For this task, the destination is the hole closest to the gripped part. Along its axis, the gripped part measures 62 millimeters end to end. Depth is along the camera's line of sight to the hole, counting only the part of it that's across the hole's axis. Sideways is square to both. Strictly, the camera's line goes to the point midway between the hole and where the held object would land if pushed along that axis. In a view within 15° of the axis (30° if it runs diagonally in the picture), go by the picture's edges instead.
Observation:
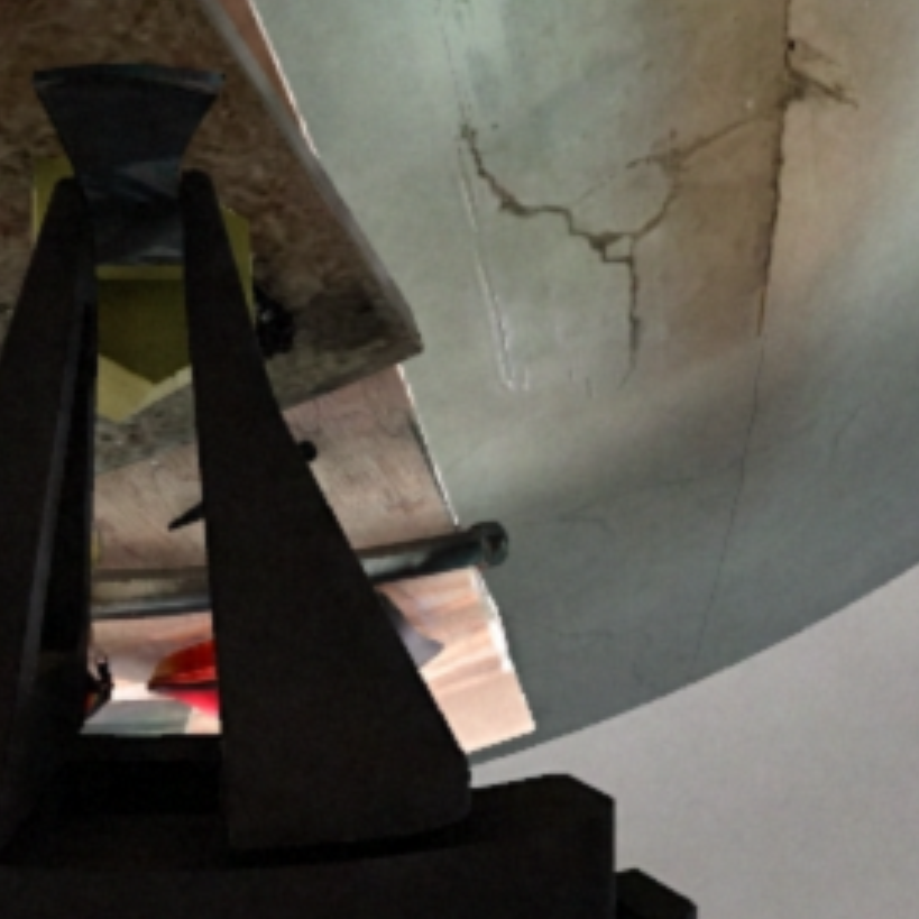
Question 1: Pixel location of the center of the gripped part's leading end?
(158, 261)

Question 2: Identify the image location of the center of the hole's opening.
(152, 272)

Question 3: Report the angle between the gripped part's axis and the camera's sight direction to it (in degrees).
18

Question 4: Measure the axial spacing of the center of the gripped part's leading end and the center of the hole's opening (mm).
5.7

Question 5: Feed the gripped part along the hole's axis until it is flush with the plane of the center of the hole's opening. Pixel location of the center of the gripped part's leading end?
(152, 271)

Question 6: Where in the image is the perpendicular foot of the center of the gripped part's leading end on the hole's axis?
(158, 262)

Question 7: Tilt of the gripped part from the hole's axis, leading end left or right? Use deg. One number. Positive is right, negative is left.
+11

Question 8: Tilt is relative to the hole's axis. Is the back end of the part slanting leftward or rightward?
It slants leftward.
